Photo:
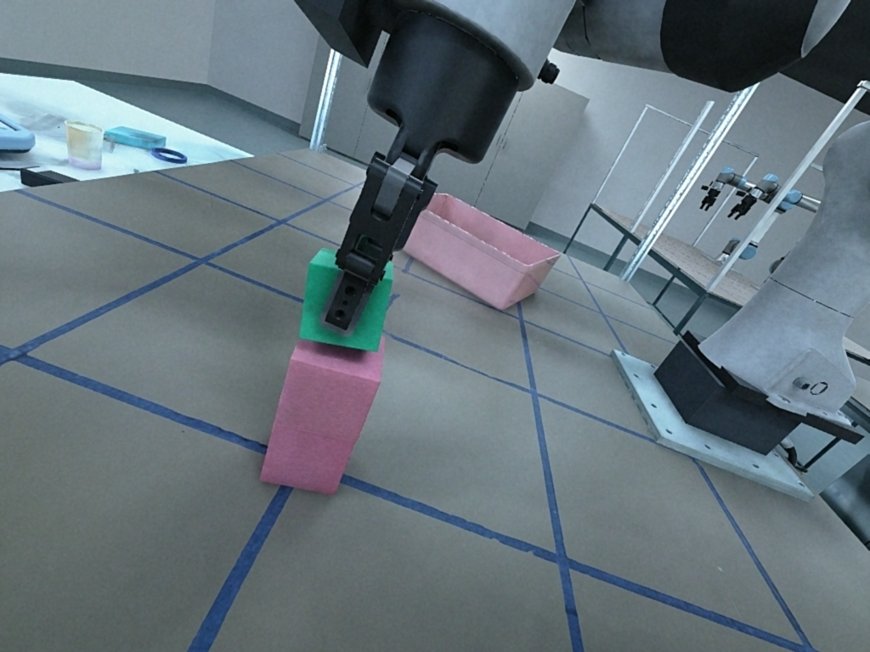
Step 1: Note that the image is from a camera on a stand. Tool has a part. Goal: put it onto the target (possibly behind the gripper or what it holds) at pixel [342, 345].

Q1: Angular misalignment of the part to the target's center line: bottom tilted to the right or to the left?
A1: Right

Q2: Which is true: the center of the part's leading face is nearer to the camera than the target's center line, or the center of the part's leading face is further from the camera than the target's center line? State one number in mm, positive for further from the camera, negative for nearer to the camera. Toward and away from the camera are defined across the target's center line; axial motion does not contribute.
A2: 0.4

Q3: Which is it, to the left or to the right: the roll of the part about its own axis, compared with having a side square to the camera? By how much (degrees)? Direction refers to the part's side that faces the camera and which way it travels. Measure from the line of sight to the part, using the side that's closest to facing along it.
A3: 2.7 degrees left

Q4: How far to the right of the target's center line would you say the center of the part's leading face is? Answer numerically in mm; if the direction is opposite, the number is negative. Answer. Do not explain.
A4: -2.9

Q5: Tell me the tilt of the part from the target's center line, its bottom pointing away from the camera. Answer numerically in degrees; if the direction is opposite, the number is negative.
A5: -9.0

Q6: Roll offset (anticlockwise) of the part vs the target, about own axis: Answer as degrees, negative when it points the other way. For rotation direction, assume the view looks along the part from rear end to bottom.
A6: -0.6
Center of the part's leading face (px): (343, 331)
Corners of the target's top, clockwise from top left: (309, 314), (385, 336), (381, 382), (289, 357)
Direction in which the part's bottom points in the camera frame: [-0.23, 0.91, 0.33]
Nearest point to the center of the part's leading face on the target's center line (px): (347, 333)
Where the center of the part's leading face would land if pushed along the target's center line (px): (339, 344)
